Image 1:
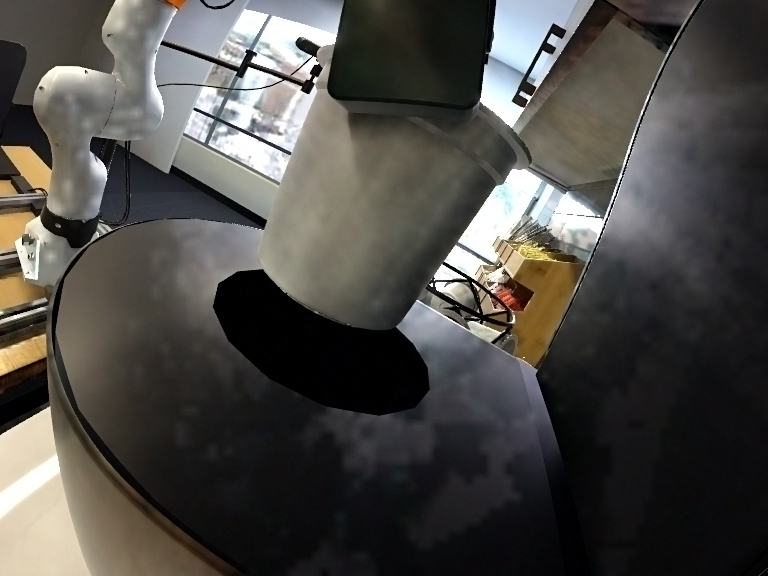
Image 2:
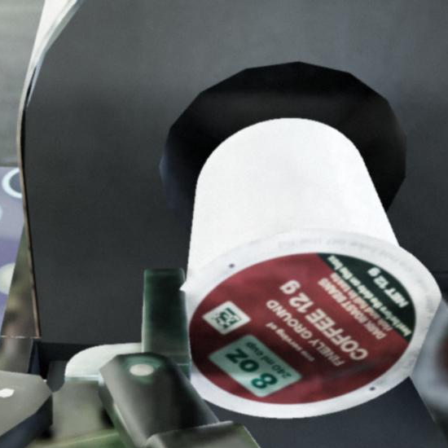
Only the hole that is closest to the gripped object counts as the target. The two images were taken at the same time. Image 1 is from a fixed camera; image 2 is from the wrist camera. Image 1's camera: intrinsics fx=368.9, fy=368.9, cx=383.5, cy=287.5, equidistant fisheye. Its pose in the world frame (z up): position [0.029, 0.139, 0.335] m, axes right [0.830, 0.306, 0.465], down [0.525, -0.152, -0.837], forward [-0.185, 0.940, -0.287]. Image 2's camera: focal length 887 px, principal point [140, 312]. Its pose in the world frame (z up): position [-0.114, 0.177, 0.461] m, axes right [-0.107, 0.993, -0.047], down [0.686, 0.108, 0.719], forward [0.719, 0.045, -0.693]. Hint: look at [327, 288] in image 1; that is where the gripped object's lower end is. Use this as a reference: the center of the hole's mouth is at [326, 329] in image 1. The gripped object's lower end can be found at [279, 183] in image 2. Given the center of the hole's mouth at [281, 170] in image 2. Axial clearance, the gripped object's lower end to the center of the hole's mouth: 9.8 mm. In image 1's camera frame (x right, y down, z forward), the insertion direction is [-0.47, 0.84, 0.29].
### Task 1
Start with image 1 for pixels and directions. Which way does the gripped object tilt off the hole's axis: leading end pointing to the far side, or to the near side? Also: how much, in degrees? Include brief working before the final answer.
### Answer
If it were straight, the gripped object would be seen about 69° from end-on
It's seen about 70° from end-on
Its back end leans 70 - 69 = 1° to the far side, so its leading end points to the near side
So: 1° to the near side
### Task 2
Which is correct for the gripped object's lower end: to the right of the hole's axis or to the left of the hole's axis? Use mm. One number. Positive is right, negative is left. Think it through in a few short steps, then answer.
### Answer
Leading end at [327, 288], hole at [326, 329]
Gap along the axis ≈ 9.8 mm
Pushed straight in, it lands at [310, 323]
Its miss has a component of 17.4 px left
Scale that way ≈ 4.2 px/mm
Offset = 17.4 / 4.2 = 4.1 mm
So: -4.1
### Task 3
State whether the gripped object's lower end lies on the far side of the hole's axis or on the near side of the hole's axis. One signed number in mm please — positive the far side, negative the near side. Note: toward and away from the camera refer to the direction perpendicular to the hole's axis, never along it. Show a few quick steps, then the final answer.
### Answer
Image 1: leading end at [327, 288], hole at [326, 329]
Image 2: leading end at [279, 183], hole at [281, 170]
Let g be the gap along the axis, d the offset away from image 1's camera, and s the offset to the right in image 1
s ≈ -4.1 mm
In image 1 it looks 8.3 mm out along the axis: 0.89 g + 0.45 d + 0.01 s = 8.3
In image 2 it looks -0.8 mm across the axis (right is positive): 1.0 d + 0.01 s = -0.8
Solving: g = 9.8 mm, d = -0.8 mm
So: -0.8
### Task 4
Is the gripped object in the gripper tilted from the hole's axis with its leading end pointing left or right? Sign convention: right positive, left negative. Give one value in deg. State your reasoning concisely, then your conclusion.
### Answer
Leading end at [327, 288]
30 mm back along its center line: [390, 168]
If it were straight, that would be at [389, 168]
The difference has a component of 0.9 px right
At about 4.75 px/mm, that's 0.9 / 4.75 = 0.2 mm
Its back end leans asin(0.2 / 30) = 0° that way
So: 0
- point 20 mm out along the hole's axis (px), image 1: [364, 257]
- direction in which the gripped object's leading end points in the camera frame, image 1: [-0.47, 0.84, 0.26]
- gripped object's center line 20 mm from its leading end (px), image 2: [287, 244]
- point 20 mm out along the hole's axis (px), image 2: [287, 227]
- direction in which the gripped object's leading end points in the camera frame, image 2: [0.02, -0.72, 0.69]
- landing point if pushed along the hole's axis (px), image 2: [276, 156]
